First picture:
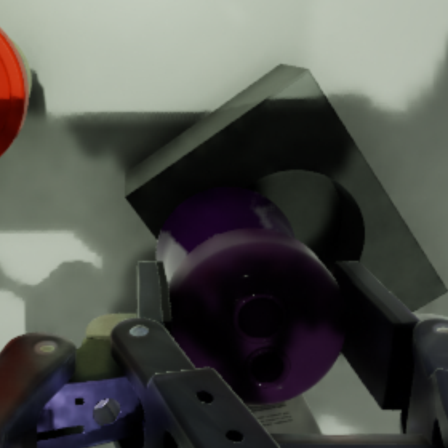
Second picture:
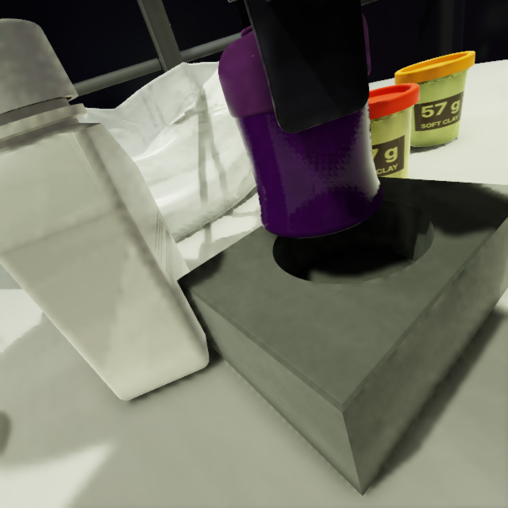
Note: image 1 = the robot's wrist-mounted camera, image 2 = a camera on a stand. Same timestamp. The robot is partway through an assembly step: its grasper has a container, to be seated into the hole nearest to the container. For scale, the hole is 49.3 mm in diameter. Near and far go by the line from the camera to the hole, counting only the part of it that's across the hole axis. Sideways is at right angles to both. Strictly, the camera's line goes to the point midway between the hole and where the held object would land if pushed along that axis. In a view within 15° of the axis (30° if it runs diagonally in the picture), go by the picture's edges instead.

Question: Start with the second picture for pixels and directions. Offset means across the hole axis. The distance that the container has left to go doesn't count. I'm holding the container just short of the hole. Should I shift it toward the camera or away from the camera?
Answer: I should shift it toward the camera.

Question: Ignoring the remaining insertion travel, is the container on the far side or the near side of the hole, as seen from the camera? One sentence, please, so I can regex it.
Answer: It is on the far side.

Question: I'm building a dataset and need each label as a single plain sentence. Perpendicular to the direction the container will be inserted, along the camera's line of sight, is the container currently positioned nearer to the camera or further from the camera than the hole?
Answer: It is positioned further from the camera.

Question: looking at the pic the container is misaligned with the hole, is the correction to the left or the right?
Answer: to the right

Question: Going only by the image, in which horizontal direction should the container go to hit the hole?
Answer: Rightward
